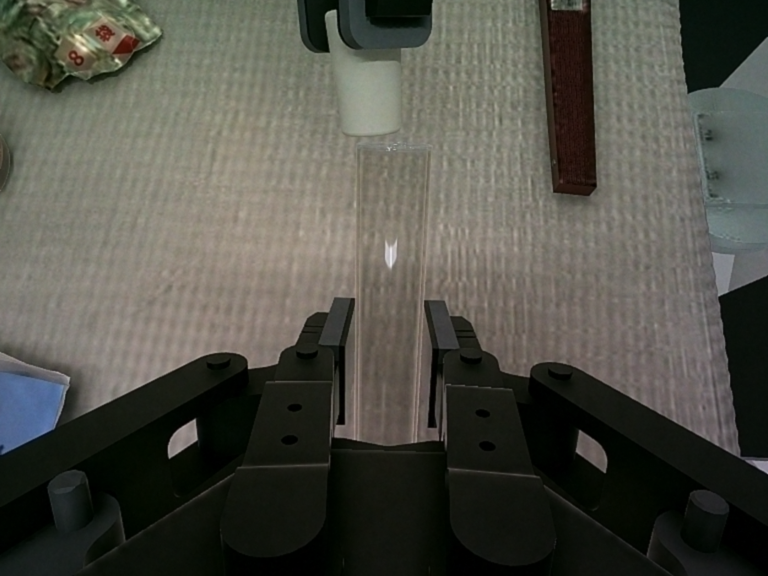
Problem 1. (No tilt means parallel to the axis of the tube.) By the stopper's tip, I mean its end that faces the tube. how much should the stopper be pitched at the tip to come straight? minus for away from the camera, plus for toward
+5°

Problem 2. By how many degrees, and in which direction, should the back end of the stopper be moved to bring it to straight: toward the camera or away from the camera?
5°, away from the camera

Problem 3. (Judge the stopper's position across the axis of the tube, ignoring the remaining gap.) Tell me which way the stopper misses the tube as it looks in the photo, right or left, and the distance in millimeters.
Left, 6.2 millimeters

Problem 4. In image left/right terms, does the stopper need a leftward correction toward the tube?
No

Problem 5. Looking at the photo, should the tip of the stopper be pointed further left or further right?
It should be pointed further left.

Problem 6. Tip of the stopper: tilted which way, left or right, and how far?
5° to the right

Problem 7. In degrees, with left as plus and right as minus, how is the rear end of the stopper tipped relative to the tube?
+5°
